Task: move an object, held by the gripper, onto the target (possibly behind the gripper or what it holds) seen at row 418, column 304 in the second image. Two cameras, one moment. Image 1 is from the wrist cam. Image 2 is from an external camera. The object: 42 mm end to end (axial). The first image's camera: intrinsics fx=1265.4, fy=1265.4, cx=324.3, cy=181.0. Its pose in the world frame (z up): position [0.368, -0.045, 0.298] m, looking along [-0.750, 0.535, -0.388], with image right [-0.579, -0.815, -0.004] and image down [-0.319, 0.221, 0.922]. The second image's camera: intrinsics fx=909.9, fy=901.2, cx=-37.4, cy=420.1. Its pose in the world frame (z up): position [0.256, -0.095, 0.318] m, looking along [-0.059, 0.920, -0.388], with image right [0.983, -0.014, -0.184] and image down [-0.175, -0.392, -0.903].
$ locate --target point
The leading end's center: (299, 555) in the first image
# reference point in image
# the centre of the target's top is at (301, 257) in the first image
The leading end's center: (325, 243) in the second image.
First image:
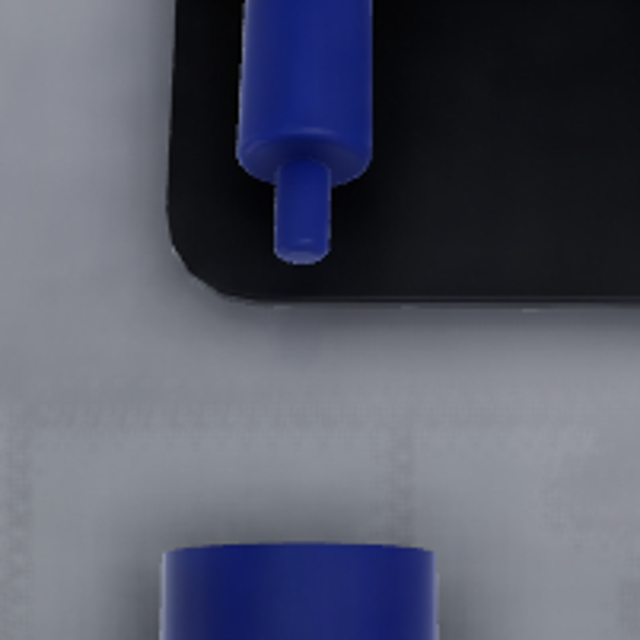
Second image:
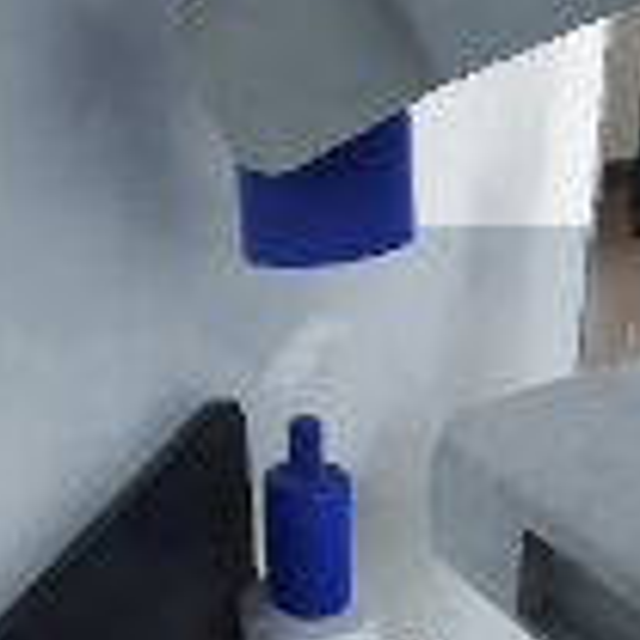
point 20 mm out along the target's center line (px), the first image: (297, 517)
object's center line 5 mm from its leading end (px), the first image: (299, 631)
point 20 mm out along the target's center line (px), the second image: (298, 268)
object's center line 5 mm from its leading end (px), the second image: (323, 200)
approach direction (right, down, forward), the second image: [0.18, 0.90, 0.39]
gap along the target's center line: 23 mm
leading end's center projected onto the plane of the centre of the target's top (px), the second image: (331, 421)
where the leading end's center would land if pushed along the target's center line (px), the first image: (303, 243)

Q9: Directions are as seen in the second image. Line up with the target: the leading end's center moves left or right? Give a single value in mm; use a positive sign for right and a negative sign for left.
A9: -3

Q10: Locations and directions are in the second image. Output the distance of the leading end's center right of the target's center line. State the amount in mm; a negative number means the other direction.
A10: 3

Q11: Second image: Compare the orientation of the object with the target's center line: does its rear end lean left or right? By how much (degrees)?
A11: left, 2°

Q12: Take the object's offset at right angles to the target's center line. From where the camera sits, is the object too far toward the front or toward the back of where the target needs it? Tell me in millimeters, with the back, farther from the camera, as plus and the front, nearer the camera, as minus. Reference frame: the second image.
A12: -1 mm

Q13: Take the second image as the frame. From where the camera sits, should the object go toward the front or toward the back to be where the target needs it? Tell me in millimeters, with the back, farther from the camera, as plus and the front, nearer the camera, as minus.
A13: +1 mm

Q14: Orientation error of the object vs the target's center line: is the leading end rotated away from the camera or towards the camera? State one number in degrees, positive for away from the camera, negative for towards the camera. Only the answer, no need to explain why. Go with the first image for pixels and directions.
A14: -2
